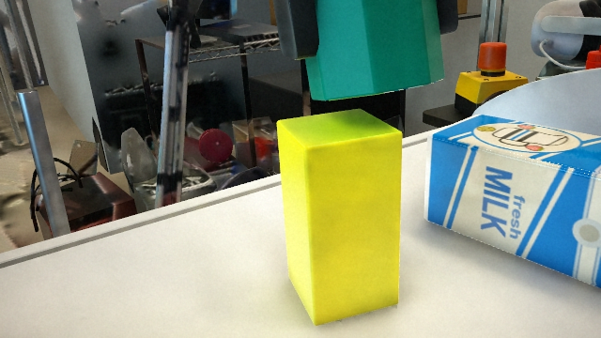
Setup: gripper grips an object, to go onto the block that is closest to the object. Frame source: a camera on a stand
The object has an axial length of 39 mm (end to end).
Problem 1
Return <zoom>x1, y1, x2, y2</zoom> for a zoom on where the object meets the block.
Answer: <zoom>170, 0, 500, 330</zoom>
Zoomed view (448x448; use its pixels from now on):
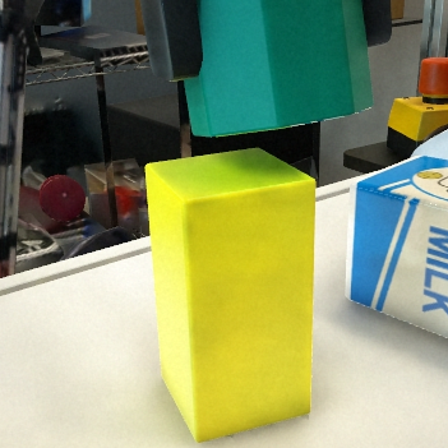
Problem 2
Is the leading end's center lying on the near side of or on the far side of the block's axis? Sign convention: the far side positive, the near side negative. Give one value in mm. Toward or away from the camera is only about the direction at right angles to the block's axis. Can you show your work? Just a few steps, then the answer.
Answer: Leading end at (281, 122), block at (225, 170)
Gap along the axis ≈ 8.8 mm
Pushed straight on, it lands at (281, 160)
Its miss has a component of 8.5 px to the far side
Scale that way ≈ 1.3 px/mm
Offset = 8.5 / 1.3 = 6.5 mm
So: 6.5
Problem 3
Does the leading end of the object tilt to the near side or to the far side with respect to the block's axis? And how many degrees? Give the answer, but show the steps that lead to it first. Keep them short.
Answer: If it were straight, the object would be seen about 77° from end-on
It's seen about 87° from end-on
Its top leans 87 - 77 = 10° to the far side, so its leading end points to the near side
So: 10 degrees to the near side
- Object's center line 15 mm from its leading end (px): (271, 53)
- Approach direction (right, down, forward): [0.06, 0.92, 0.38]
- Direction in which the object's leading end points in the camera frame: [0.17, 0.97, 0.19]
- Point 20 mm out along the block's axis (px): (222, 78)
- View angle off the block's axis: 73 degrees
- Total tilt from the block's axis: 13 degrees
